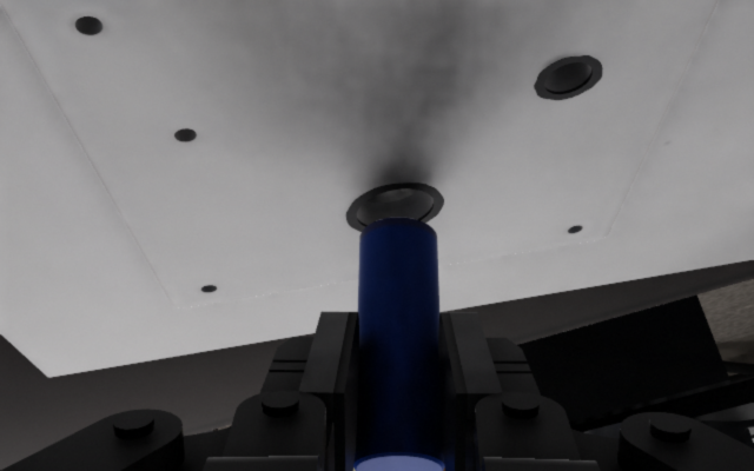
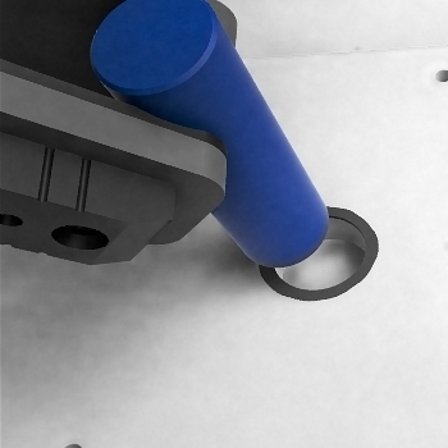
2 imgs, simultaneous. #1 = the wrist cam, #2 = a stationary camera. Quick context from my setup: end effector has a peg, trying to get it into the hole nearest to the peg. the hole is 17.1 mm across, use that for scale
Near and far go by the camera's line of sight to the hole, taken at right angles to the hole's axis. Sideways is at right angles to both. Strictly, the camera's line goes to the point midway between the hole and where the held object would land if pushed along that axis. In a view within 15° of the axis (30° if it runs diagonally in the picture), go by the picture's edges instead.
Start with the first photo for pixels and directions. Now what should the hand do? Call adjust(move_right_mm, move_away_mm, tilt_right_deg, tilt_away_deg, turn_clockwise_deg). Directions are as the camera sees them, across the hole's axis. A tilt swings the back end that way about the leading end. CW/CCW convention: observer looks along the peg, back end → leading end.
adjust(0.6, 4.2, 10, 5, 0)
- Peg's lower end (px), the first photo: [398, 237]
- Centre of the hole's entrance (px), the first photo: [395, 210]
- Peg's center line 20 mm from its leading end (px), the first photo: [398, 323]
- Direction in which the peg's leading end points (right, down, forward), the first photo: [0.01, -0.84, 0.54]
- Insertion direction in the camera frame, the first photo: [-0.17, -0.86, 0.47]
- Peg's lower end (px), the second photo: [284, 227]
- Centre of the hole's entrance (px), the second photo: [319, 251]
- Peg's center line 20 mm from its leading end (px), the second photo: [241, 165]
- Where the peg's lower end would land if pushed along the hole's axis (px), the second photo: [296, 257]
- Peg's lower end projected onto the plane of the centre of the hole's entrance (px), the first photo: [390, 201]

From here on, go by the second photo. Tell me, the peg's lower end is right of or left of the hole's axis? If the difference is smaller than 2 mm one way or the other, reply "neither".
Left
